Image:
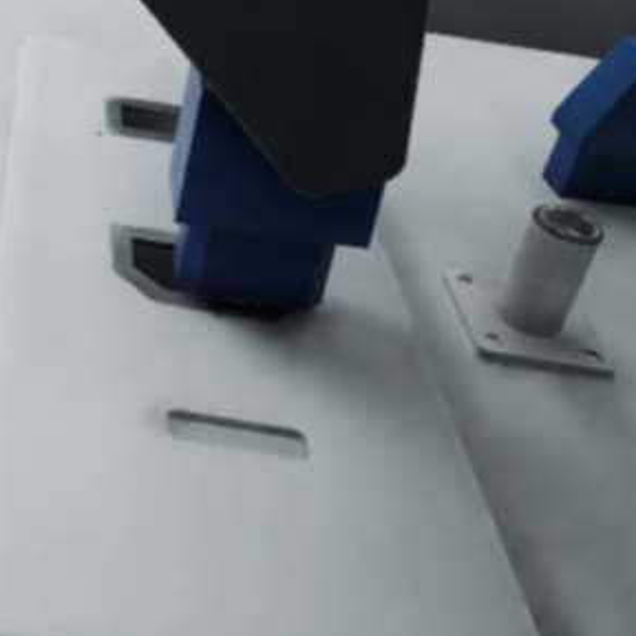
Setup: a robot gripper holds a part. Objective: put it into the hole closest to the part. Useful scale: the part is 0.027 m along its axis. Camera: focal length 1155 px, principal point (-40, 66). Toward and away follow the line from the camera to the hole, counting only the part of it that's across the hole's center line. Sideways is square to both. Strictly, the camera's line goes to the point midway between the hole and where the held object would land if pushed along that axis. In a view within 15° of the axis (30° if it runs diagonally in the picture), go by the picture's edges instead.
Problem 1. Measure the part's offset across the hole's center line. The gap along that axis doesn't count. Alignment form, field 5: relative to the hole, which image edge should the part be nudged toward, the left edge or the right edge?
Left edge
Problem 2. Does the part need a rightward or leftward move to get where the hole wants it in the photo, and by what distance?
Leftward, 5 mm
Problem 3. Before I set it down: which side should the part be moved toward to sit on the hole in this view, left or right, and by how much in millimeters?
Left, 5 millimeters
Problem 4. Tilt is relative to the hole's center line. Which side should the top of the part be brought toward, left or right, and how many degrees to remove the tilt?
Right, 3°
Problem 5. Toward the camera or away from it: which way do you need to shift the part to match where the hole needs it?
Away
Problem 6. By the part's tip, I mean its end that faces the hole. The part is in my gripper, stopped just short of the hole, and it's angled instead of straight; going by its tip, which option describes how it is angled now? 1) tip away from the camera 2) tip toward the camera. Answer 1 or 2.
2
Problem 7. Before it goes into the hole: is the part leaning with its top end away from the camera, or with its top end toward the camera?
away
